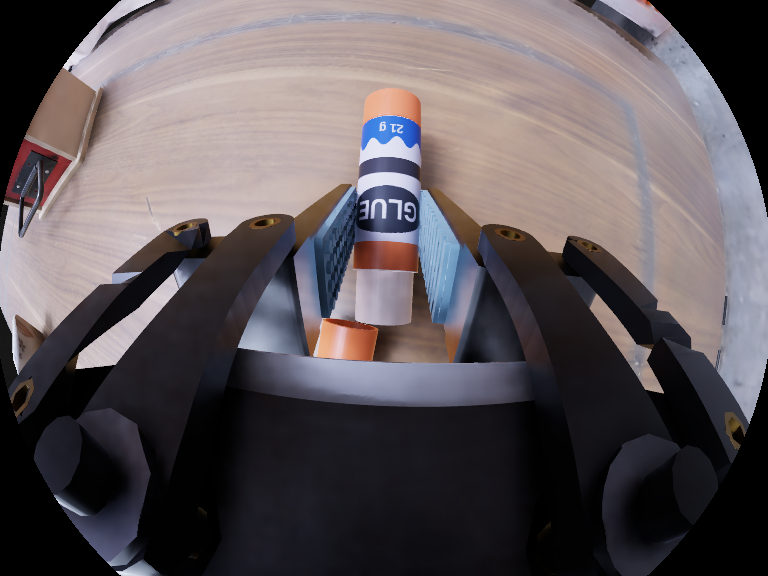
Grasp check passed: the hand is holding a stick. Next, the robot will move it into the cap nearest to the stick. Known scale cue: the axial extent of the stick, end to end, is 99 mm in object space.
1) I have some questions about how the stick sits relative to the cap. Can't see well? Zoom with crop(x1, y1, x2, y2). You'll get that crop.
crop(250, 150, 510, 410)
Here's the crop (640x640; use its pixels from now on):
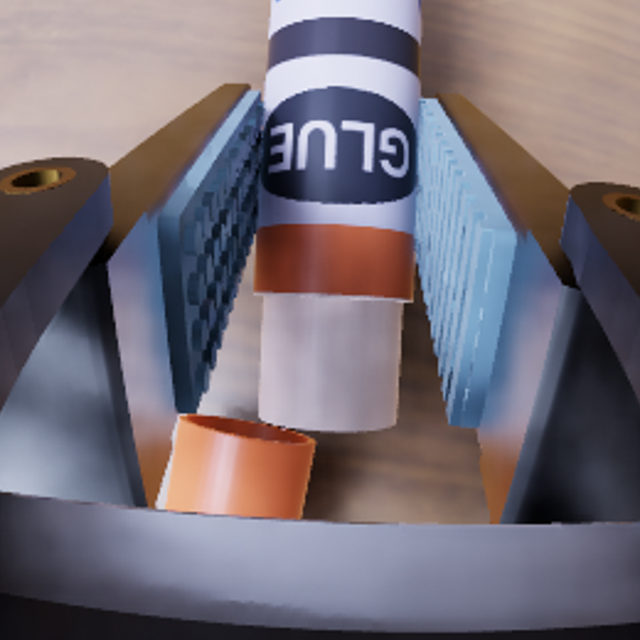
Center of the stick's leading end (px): (327, 419)

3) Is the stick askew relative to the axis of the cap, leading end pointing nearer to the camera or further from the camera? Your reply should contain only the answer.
Further
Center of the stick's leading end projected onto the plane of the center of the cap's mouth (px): (321, 452)
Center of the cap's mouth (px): (247, 428)
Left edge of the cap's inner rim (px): (186, 416)
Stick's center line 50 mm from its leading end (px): (341, 120)

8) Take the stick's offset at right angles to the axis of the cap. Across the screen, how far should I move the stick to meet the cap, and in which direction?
13.5 mm to the left

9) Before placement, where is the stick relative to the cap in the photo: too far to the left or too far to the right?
It's too far to the right.
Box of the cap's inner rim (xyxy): [186, 415, 307, 442]

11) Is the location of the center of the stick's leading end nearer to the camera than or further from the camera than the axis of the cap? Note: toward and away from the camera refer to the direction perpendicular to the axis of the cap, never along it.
Nearer
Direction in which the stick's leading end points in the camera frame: [-0.05, 1.00, 0.05]

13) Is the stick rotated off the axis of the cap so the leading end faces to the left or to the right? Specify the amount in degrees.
Right, 8 degrees

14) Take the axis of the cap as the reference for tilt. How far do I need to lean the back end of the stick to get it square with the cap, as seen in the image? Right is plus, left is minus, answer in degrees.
8°
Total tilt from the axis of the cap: 9 degrees
